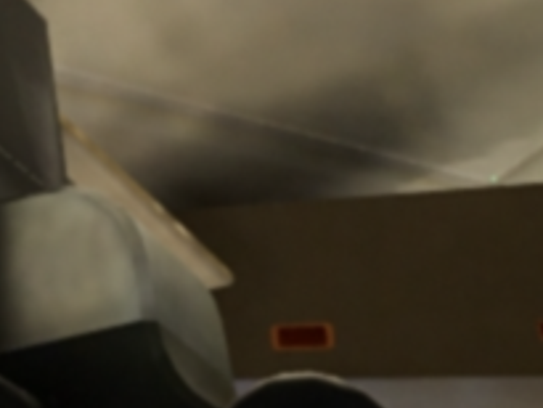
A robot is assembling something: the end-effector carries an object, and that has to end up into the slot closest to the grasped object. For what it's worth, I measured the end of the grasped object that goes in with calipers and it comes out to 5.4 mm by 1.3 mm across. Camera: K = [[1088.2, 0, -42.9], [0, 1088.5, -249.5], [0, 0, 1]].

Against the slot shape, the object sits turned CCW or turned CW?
CCW
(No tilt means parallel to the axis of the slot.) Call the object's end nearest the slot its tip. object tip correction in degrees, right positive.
-3
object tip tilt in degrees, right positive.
3
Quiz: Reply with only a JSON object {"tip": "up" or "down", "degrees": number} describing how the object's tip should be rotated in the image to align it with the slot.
{"tip": "down", "degrees": 3}
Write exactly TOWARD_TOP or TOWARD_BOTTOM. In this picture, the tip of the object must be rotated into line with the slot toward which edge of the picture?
TOWARD_BOTTOM
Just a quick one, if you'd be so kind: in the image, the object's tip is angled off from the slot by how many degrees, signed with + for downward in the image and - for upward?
-3°
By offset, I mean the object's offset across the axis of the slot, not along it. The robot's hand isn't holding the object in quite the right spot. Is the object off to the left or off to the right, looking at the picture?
It's off to the left.
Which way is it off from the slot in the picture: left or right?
Left
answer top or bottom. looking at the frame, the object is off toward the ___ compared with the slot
top
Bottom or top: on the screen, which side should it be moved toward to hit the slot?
bottom
